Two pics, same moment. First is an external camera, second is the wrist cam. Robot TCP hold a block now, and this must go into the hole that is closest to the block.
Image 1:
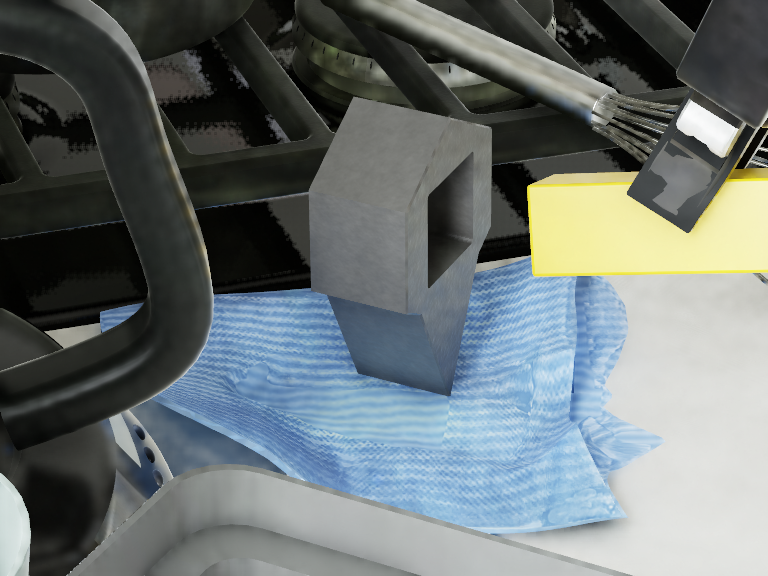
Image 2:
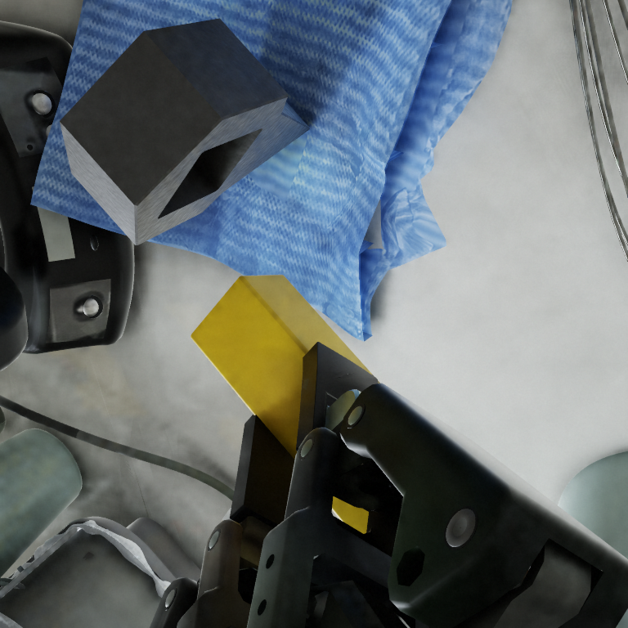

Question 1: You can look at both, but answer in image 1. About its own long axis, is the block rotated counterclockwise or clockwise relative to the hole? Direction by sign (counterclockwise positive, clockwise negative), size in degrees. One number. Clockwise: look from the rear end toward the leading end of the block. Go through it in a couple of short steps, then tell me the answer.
Across its leading end, its midline runs from (539, 179) to (545, 270)
Matched to the hole, that would run from (535, 183) to (549, 265)
So it's rolled about 19° clockwise
Final answer: -19

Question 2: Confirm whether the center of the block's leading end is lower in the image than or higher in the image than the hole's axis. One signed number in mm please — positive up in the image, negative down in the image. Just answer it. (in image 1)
4.6

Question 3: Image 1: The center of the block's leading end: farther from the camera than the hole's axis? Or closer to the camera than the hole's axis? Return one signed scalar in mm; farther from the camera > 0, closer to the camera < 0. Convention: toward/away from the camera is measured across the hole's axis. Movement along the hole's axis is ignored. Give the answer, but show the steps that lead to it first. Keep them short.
Image 1: leading end at (542, 225), hole at (450, 219)
Image 2: leading end at (237, 303), hole at (210, 173)
Let g be the gap along the axis, d the offset away from image 1's camera, and s the offset downward in image 1
s ≈ -4.6 mm
In image 1 it looks 26.4 mm out along the axis: 0.93 g + 0.37 d = 26.4
In image 2 it looks -21.3 mm across the axis (right is positive): 0.99 d + 0.14 s = -21.3
Solving: g = 36.7 mm, d = -20.9 mm
Final answer: -20.9

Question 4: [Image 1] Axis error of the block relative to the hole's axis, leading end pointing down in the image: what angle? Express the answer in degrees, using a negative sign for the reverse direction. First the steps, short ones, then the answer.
Leading end at (542, 225)
50 mm back along its center line: (709, 221)
If it were straight, that would be at (702, 261)
The difference has a component of 41.4 px up in the image
At about 3.5 px/mm, that's 41.4 / 3.5 = 11.8 mm
Its rear end leans asin(11.8 / 50) = 14° that way, so its leading end points down in the image
Final answer: 14

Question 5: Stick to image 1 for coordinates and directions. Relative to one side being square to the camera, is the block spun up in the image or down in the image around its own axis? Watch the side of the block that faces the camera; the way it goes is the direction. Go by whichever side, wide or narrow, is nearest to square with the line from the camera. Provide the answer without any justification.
Down

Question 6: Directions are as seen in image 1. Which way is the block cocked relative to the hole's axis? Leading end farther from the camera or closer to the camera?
Closer

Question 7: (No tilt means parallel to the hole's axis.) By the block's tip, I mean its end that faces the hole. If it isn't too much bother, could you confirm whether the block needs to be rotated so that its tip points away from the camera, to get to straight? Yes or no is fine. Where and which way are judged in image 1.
Yes

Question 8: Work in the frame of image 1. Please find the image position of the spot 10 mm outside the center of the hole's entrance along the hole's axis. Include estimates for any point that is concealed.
(480, 226)

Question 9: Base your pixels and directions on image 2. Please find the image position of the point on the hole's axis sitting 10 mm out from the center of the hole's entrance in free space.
(231, 196)

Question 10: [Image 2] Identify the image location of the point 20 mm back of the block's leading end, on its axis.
(276, 349)

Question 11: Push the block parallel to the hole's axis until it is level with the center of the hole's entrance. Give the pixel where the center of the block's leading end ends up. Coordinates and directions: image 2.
(159, 217)

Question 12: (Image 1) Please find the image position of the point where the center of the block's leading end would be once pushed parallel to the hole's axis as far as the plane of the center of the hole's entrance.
(428, 198)

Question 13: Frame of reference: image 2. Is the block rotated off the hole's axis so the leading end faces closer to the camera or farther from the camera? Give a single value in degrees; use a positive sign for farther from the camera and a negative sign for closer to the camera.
14

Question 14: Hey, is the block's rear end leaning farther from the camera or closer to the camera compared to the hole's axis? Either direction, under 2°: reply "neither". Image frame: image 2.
Closer
